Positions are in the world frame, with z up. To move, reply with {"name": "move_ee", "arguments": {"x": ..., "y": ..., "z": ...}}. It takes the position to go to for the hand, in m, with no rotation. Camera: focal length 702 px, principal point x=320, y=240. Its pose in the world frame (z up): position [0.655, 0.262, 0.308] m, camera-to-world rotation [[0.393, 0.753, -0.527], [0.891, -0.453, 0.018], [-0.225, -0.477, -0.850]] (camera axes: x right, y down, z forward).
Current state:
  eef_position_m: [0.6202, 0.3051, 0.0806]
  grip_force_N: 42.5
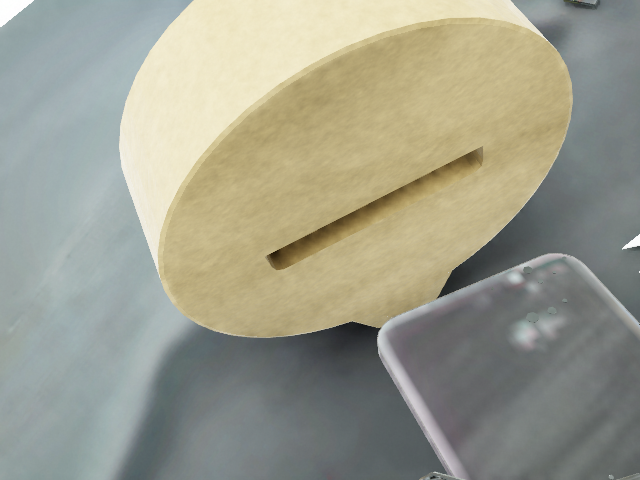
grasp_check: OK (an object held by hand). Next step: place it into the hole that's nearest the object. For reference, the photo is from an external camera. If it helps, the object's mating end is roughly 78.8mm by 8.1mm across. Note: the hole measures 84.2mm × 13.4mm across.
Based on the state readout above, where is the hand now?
[0.6202, 0.3051, 0.0806]

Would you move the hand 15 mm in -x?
{"name": "move_ee", "arguments": {"x": 0.6052, "y": 0.3051, "z": 0.0806}}

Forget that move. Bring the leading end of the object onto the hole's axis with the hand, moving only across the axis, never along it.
{"name": "move_ee", "arguments": {"x": 0.6202, "y": 0.2896, "z": 0.0985}}
